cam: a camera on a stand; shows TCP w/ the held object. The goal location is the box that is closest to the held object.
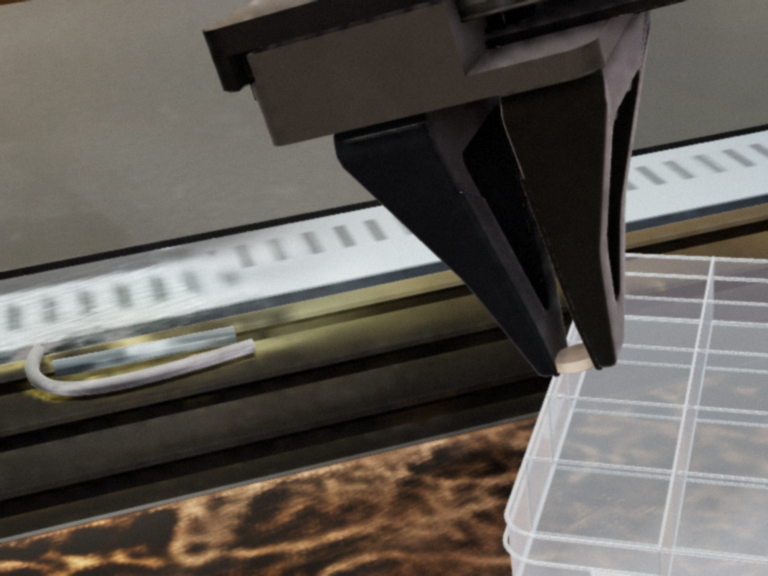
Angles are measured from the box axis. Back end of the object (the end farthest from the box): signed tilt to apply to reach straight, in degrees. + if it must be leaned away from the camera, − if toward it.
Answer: -11.6°
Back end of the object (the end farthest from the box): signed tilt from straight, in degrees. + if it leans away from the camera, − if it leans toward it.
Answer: 11.6°
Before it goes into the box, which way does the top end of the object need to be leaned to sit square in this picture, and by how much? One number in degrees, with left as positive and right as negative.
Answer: -13.3°
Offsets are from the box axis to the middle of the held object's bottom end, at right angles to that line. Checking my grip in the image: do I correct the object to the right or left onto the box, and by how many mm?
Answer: Right, 10 mm
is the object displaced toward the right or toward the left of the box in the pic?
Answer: toward the left
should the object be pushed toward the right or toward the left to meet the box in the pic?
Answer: toward the right
